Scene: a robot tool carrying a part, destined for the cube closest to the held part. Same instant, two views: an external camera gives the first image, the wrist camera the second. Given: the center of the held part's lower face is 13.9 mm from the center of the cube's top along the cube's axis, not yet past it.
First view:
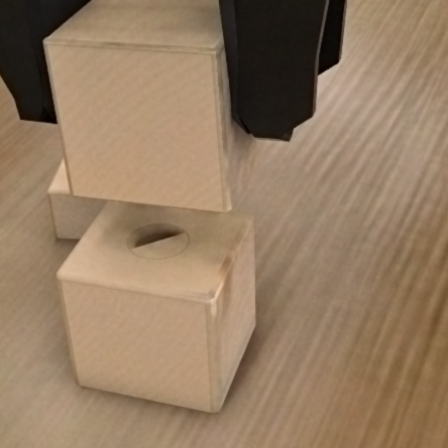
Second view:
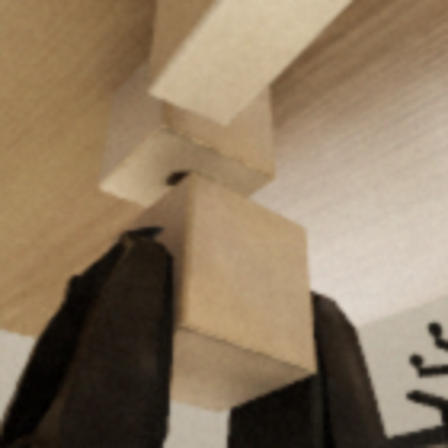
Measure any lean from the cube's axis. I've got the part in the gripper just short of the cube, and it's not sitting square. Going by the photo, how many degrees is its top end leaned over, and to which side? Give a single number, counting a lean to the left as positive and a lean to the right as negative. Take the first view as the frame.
1.7°
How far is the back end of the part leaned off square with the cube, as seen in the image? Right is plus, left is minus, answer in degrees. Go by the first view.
-1.7°
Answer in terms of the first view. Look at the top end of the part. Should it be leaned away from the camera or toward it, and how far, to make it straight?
Toward the camera, 3.0 degrees
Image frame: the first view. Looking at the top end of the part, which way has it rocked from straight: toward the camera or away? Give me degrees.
Away from the camera, 3.0°
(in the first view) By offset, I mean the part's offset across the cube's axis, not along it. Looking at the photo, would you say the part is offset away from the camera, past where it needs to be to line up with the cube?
Yes
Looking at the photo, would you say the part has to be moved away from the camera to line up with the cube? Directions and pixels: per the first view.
No
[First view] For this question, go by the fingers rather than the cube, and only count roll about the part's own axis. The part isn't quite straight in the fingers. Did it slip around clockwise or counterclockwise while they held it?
It slipped around clockwise, 2.1 degrees.
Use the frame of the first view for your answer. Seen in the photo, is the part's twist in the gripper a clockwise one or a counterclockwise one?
It's a clockwise twist.
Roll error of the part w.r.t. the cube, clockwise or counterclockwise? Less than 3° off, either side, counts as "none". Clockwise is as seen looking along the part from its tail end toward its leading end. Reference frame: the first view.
none
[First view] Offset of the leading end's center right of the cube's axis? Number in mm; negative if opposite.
4.6
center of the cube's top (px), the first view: (158, 240)
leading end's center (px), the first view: (176, 166)
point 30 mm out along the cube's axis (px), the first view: (145, 100)
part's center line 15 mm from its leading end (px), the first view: (168, 91)
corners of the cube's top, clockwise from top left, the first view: (111, 190), (257, 210), (212, 300), (51, 273)
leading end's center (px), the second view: (209, 232)
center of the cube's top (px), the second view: (187, 185)
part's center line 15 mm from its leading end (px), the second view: (207, 298)
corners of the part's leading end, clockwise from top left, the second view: (108, 237), (192, 169), (311, 227), (222, 281)
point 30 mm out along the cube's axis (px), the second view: (180, 311)
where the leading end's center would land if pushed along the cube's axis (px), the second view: (210, 178)
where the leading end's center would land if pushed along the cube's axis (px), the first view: (181, 227)
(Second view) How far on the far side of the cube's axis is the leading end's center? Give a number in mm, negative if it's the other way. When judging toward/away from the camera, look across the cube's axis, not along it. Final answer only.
-3.0
